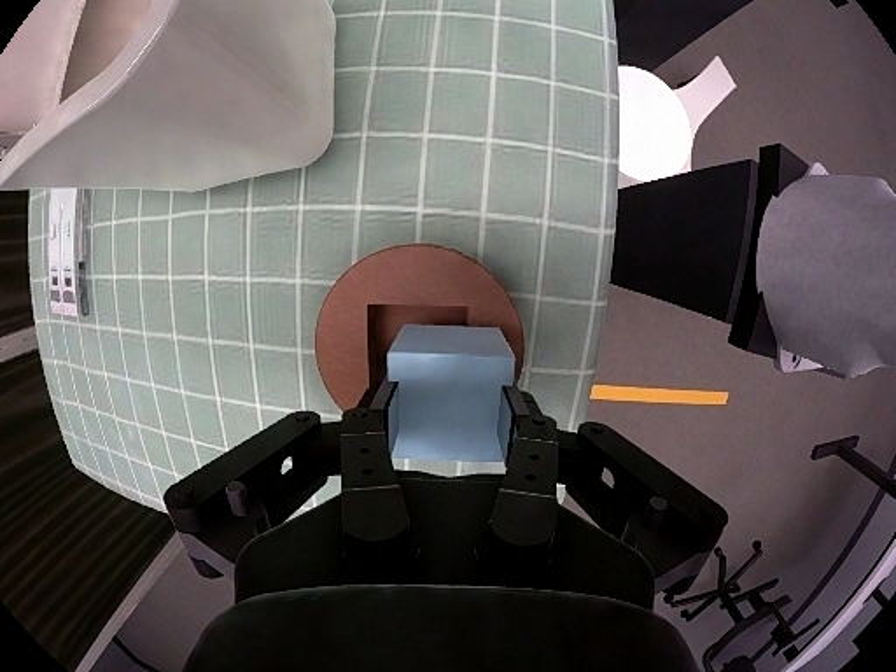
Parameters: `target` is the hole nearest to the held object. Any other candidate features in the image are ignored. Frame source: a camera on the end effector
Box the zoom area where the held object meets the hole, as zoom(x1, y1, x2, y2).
zoom(290, 200, 610, 520)
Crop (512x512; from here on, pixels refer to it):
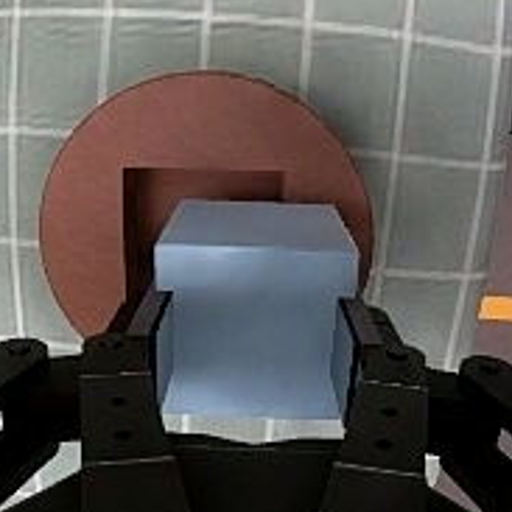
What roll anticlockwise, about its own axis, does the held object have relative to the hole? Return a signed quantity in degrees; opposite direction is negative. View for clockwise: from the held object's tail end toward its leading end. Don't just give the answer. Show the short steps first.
Across its leading end, its midline runs from [180, 269] to [328, 275]
Matched to the hole, that would run from [180, 270] to [328, 275]
So it's rolled about 0°
Answer: 0
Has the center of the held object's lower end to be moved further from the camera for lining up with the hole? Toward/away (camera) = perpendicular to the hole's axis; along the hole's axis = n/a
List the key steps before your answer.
Leading end at [254, 273], hole at [202, 246]
Gap along the axis ≈ 3.6 mm
Pushed straight in, it lands at [254, 269]
Its miss has a component of 15.9 px further from the camera
Scale that way ≈ 2.72 px/mm
Offset = 15.9 / 2.72 = 5.8 mm
Answer: no
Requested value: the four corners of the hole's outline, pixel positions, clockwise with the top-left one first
[121, 166], [286, 171], [279, 320], [126, 314]
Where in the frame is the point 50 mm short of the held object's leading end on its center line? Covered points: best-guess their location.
[253, 337]
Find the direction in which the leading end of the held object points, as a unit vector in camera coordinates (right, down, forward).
[0.01, -0.25, 0.97]
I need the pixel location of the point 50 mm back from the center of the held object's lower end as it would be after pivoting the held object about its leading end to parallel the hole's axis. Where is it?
[254, 338]
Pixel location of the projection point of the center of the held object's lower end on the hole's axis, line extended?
[201, 249]
